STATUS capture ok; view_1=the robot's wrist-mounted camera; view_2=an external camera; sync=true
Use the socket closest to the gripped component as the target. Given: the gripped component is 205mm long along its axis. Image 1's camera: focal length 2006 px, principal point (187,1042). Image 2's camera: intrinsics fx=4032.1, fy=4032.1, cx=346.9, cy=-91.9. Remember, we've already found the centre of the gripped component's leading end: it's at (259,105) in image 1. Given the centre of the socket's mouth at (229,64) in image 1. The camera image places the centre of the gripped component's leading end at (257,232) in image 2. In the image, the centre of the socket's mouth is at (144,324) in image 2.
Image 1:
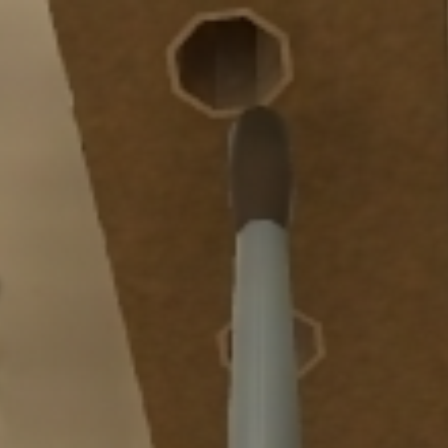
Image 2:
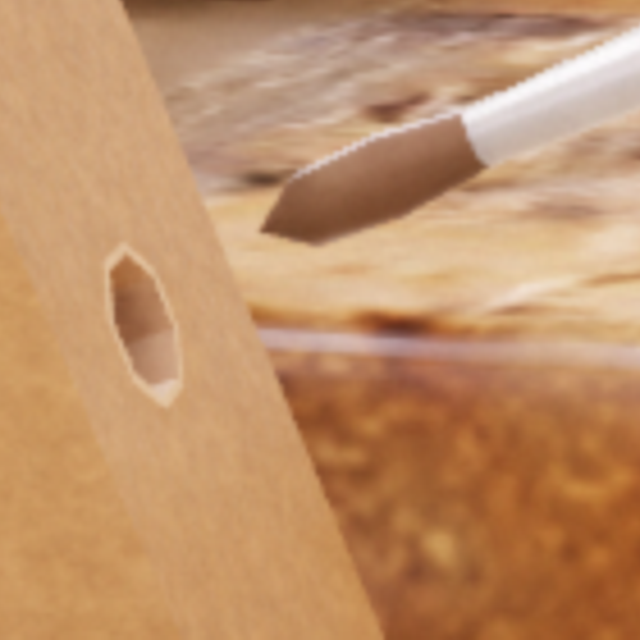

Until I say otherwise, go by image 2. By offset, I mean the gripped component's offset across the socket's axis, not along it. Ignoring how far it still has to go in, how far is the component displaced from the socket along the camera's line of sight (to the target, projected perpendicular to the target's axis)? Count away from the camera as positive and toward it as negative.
+2 mm
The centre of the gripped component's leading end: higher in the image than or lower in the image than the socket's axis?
Higher
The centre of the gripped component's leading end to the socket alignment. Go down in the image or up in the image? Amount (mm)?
Down, 4 mm
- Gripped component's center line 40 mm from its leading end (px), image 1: (265,423)
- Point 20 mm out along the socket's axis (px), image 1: (229,220)
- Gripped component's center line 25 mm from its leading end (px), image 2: (564,101)
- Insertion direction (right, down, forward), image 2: [-0.90, 0.32, 0.30]
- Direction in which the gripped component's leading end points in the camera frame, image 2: [-0.87, 0.39, 0.29]
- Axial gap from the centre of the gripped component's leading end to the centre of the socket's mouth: 10 mm
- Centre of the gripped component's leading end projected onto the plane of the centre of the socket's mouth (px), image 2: (140,271)
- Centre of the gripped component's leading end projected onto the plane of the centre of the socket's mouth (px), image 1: (259,31)
